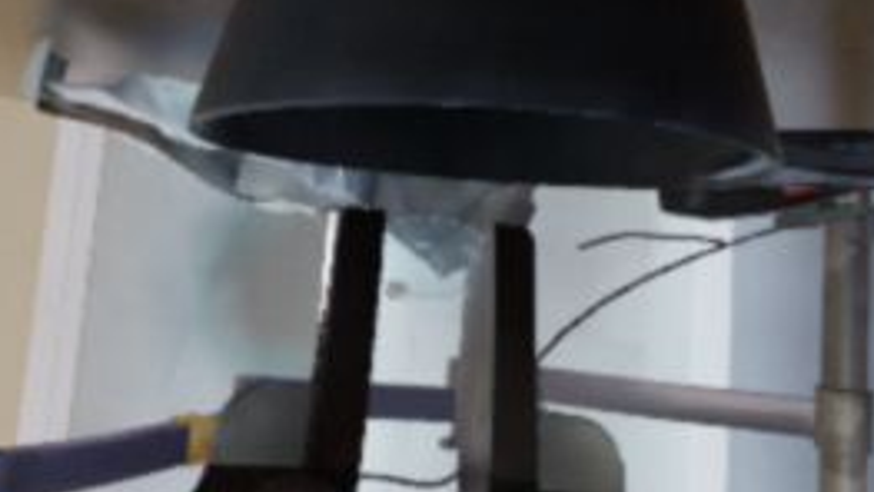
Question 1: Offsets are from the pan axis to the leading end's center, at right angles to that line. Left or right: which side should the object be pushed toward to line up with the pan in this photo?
right
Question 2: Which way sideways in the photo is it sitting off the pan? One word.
left
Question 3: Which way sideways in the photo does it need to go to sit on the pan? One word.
right
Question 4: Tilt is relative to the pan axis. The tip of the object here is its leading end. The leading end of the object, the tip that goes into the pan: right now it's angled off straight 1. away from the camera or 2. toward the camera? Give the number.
1
